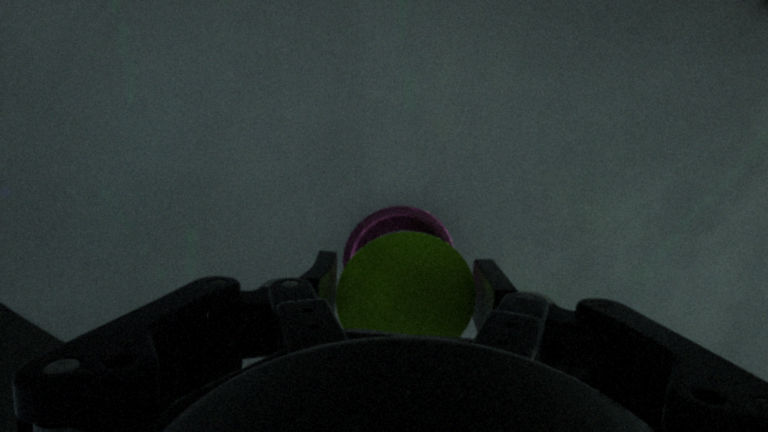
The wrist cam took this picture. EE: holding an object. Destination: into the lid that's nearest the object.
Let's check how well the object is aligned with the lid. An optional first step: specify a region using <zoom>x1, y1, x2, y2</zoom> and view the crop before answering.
<zoom>330, 170, 510, 350</zoom>
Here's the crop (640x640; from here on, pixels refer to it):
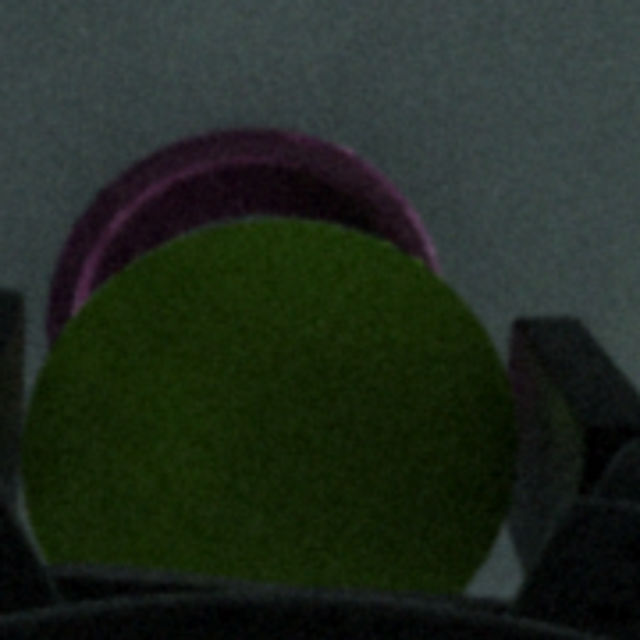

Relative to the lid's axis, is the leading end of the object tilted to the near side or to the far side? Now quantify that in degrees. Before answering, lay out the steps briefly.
If it were straight, the object would be seen about 16° from end-on
It's seen about 13° from end-on
Its rear end leans 16 - 13 = 3° to the near side, so its leading end points to the far side
So: 3° to the far side

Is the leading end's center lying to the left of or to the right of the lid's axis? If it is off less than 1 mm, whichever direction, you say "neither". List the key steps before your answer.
Leading end at (252, 358), lid at (245, 320)
Gap along the axis ≈ 7.7 mm
Pushed straight in, it lands at (251, 341)
Its miss has a component of 4.6 px right
Scale that way ≈ 7.88 px/mm
Offset = 4.6 / 7.88 = 0.6 mm
So: neither

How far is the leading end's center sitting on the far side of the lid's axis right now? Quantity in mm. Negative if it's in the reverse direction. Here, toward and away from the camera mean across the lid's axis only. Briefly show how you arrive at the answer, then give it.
Leading end at (252, 358), lid at (245, 320)
Gap along the axis ≈ 7.7 mm
Pushed straight in, it lands at (251, 341)
Its miss has a component of 21.4 px to the far side
Scale that way ≈ 7.63 px/mm
Offset = 21.4 / 7.63 = 2.8 mm
So: 2.8

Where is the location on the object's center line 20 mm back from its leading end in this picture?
(252, 398)

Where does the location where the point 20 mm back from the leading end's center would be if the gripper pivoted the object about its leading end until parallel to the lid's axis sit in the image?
(255, 409)
